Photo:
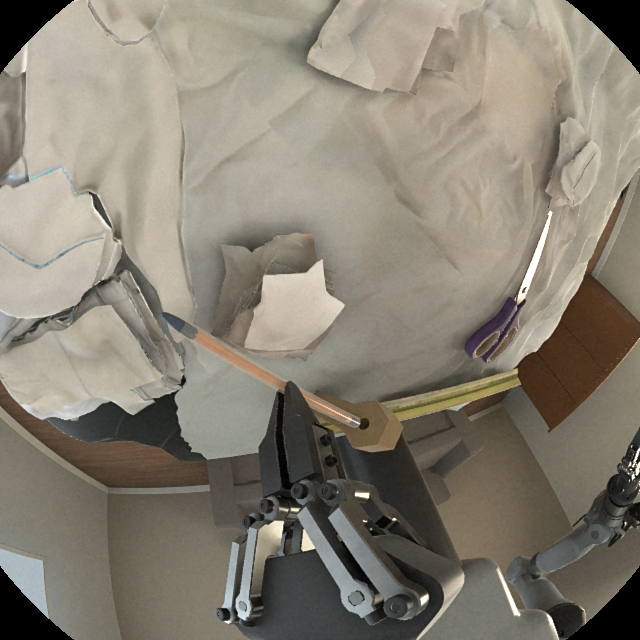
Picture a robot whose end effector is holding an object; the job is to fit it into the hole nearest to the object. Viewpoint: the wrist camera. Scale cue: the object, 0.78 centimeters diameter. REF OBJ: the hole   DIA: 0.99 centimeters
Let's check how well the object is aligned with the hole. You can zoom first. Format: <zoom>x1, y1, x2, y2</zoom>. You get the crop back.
<zoom>330, 390, 430, 490</zoom>
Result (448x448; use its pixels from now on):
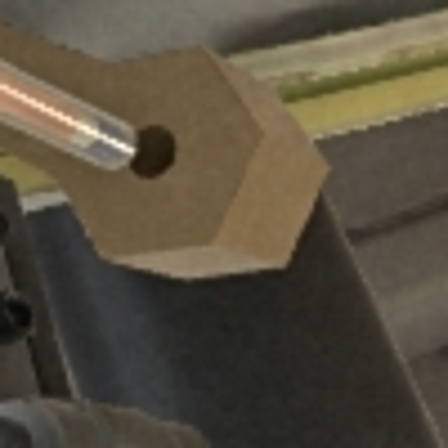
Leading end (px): [118, 147]
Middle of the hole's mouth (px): [151, 151]
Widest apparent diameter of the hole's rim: 56 px
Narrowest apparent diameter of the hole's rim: 48 px
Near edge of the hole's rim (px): [174, 161]
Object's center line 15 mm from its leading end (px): [61, 120]
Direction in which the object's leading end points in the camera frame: [0.65, 0.52, 0.55]
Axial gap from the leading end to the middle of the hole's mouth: 26 mm
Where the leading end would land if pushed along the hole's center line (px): [188, 175]
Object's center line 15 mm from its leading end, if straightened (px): [70, 127]

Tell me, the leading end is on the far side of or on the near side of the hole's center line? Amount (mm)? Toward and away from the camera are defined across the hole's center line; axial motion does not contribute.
9 mm to the near side

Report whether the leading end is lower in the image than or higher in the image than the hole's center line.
Lower

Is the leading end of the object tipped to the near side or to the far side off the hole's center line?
Near side

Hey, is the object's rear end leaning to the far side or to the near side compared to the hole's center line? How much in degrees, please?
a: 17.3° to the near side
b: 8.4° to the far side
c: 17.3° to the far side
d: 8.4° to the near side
b
